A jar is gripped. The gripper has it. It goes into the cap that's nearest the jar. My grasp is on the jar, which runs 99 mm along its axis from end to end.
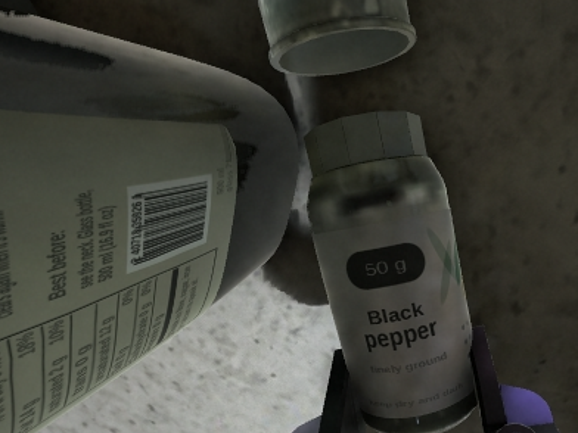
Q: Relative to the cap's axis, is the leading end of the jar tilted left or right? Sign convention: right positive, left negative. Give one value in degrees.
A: +1
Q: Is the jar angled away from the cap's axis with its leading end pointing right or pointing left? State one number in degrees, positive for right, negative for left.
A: +1
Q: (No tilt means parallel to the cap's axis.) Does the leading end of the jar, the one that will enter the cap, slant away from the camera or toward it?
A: away
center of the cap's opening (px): (345, 53)
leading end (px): (363, 130)
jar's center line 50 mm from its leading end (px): (394, 282)
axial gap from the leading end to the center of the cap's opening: 21.5 mm
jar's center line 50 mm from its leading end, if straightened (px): (397, 277)
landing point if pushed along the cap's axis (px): (345, 55)
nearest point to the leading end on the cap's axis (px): (363, 129)
